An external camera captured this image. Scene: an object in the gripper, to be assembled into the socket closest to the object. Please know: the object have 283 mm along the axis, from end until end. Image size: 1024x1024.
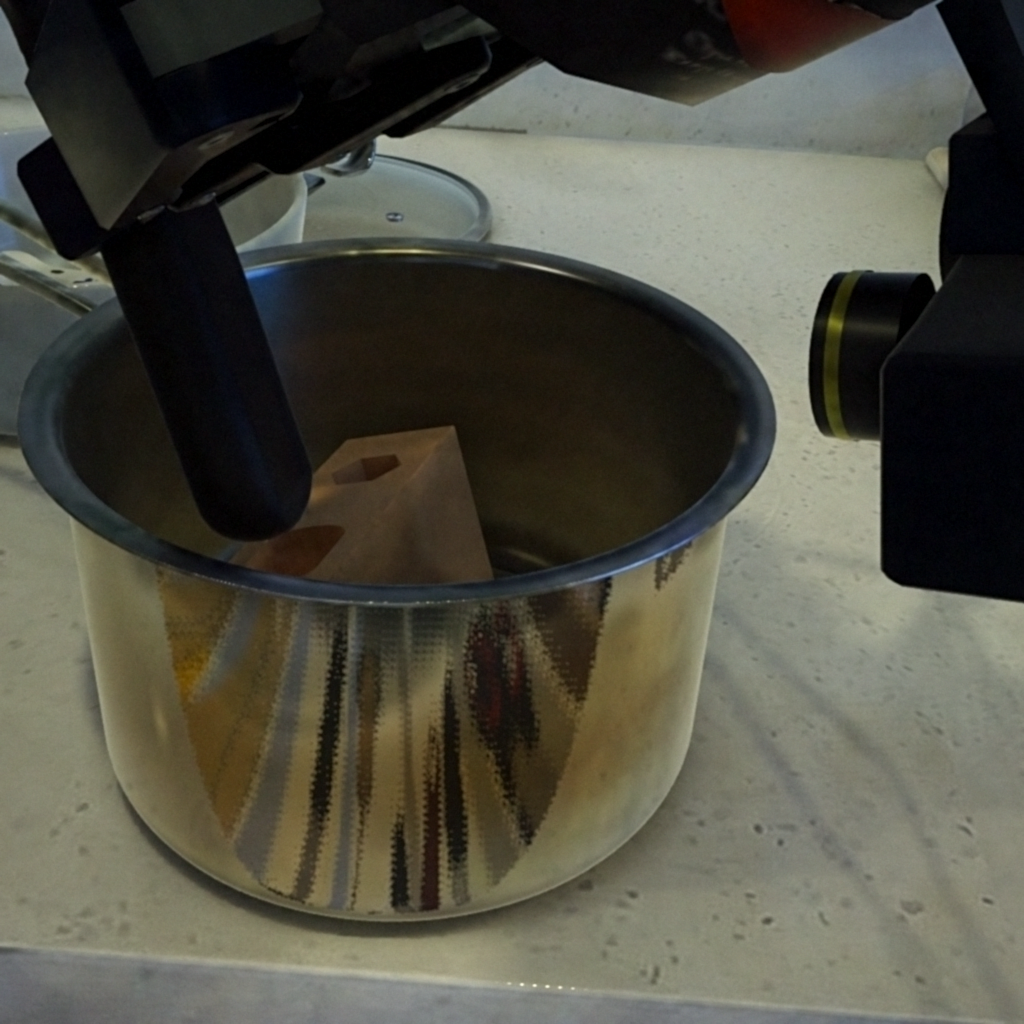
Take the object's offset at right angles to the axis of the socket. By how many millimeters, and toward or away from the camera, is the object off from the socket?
7 mm toward the camera.

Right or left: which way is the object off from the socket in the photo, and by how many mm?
Left, 2 mm

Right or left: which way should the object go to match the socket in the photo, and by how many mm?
Right, 2 mm

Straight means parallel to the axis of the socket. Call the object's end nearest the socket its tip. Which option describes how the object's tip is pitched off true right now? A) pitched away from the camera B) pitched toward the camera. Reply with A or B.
B

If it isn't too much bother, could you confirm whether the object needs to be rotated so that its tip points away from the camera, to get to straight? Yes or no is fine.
Yes

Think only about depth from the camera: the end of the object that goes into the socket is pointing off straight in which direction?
Toward the camera

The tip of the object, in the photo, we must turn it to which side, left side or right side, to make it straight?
left

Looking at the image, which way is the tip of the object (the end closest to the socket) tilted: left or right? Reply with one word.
right

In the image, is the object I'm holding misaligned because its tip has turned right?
Yes
